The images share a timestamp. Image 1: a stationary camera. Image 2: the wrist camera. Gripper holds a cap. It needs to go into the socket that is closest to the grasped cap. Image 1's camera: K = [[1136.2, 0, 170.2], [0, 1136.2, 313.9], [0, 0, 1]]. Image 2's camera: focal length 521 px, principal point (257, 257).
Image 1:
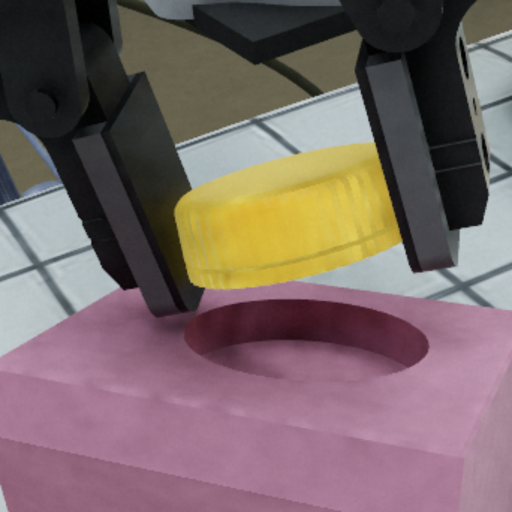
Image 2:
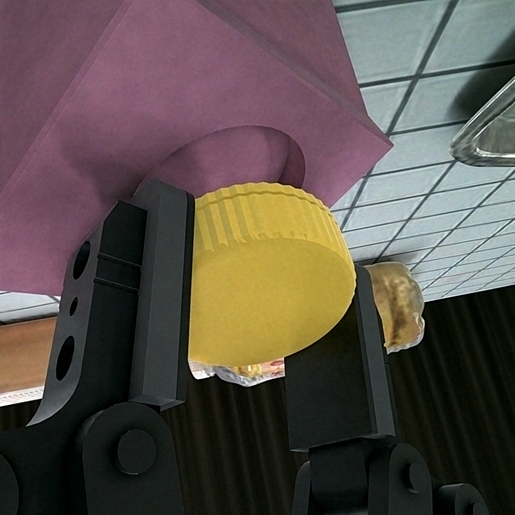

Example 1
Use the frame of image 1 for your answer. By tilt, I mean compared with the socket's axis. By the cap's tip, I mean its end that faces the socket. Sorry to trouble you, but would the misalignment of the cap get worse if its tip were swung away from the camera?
No
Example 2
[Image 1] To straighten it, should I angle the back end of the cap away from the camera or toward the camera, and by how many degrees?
Toward the camera, 2 degrees
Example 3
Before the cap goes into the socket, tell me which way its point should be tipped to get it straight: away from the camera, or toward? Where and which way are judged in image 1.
Away
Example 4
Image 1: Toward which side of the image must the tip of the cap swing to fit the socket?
Left
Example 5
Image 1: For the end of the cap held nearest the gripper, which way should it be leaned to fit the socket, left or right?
right
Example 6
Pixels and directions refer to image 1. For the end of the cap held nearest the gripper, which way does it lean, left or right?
left
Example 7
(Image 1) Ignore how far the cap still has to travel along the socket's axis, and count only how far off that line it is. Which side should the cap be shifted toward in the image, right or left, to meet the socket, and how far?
Right, 1.1 mm
